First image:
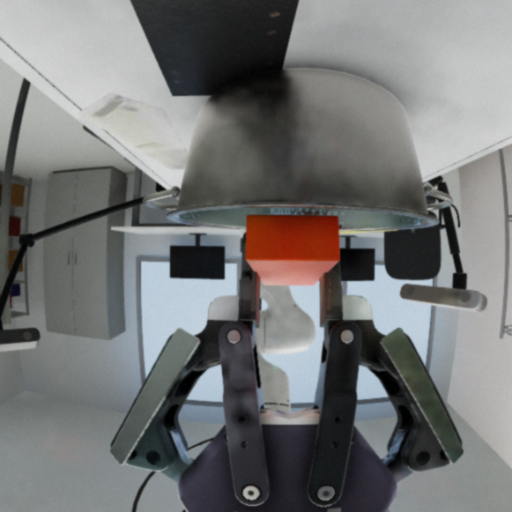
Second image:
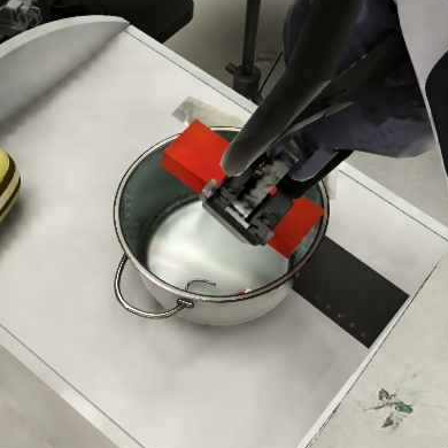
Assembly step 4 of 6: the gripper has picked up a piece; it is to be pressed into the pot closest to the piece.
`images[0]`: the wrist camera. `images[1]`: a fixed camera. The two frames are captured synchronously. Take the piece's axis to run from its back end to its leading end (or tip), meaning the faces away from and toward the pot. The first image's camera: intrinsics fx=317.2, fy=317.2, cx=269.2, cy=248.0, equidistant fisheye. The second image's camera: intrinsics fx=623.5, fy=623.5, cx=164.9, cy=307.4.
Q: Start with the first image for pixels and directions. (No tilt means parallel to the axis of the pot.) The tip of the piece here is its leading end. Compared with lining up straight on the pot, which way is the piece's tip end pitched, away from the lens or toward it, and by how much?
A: Away from the lens, 11°
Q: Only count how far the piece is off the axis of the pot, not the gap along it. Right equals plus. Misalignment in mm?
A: -5.5 mm
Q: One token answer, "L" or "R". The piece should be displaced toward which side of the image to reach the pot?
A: R
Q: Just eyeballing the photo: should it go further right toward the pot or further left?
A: It should go further right.
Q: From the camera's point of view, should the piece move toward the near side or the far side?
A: Toward the far side.
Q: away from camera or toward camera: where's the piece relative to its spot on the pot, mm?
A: toward camera, 7.0 mm
